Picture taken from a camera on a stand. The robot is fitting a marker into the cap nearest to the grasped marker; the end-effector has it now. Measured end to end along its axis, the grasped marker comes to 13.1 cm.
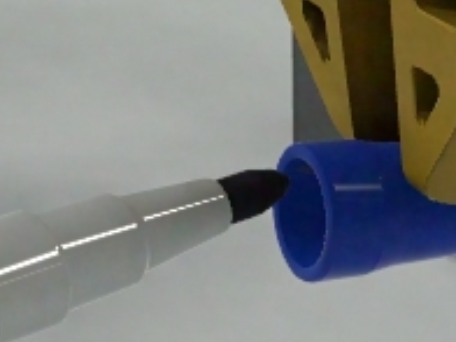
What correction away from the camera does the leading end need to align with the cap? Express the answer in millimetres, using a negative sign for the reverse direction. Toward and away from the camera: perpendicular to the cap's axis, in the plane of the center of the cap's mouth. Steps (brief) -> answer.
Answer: Leading end at x=287, y=180, cap at x=300, y=213
Gap along the axis ≈ 2.7 mm
Pushed straight in, it lands at x=312, y=177
Its miss has a component of 14.8 px closer to the camera
Scale that way ≈ 4.37 px/mm
Offset = 14.8 / 4.37 = 3.4 mm
Answer: +3.4
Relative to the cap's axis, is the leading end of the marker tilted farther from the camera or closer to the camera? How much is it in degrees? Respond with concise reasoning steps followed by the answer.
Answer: If it were straight, the marker would be seen about 65° from end-on
It's seen about 58° from end-on
Its tail end leans 65 - 58 = 7° closer to the camera, so its leading end points farther from the camera
Answer: 7 degrees farther
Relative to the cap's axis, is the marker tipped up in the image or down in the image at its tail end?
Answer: down
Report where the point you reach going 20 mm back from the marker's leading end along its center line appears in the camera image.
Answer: x=118, y=239
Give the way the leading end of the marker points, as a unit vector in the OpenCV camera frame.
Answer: [0.79, -0.28, 0.54]
